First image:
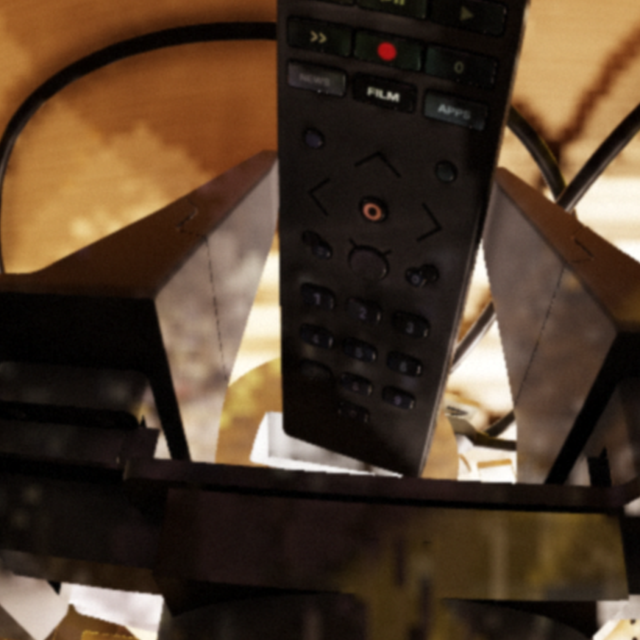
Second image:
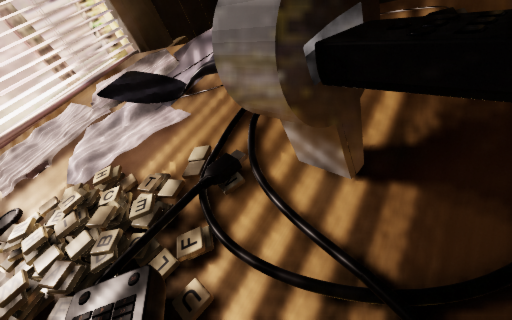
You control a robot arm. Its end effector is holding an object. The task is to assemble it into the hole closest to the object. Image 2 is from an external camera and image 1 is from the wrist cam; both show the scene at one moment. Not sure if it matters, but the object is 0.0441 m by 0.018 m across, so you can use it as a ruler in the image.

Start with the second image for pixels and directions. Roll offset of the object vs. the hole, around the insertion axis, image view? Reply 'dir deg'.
cw 12

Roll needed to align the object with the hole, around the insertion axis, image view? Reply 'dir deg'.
ccw 12

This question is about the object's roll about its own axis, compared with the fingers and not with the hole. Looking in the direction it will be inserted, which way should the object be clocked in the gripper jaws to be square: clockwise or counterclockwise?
Counterclockwise

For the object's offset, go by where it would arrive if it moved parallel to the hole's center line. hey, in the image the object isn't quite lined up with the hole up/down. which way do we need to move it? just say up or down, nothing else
up

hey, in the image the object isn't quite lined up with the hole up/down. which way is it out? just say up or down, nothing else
down

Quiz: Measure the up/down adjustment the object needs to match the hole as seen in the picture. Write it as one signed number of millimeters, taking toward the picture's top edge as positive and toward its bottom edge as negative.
+4 mm

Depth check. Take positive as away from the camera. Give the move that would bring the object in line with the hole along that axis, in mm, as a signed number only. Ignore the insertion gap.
+8
